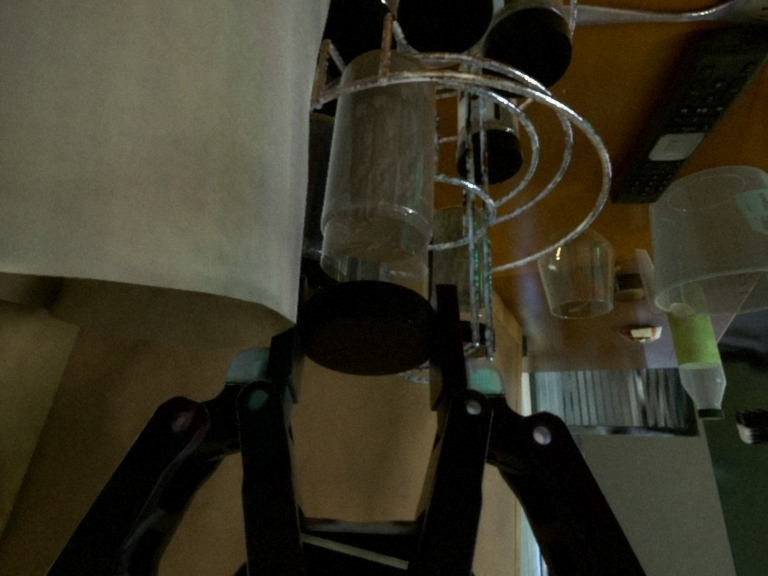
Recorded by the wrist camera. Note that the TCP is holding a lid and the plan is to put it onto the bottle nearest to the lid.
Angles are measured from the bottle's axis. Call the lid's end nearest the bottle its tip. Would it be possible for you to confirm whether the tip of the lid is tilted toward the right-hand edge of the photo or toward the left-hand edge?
It is tilted toward the left-hand edge.

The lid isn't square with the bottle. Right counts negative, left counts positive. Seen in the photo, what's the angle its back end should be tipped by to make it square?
2°

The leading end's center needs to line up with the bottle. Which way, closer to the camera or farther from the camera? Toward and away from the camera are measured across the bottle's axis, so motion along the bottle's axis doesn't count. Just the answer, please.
farther

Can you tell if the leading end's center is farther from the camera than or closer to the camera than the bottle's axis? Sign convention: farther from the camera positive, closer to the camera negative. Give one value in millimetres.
-3.1

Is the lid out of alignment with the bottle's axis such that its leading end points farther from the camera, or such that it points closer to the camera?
farther

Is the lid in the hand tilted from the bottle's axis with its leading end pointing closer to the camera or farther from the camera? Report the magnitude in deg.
farther, 13 deg
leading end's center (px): [369, 317]
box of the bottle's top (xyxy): [327, 215, 424, 262]
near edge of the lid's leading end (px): [371, 279]
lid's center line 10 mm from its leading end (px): [368, 343]
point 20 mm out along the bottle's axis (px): [372, 289]
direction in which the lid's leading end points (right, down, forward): [0.02, -0.82, 0.57]
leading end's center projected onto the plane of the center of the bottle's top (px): [375, 237]
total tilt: 13 deg
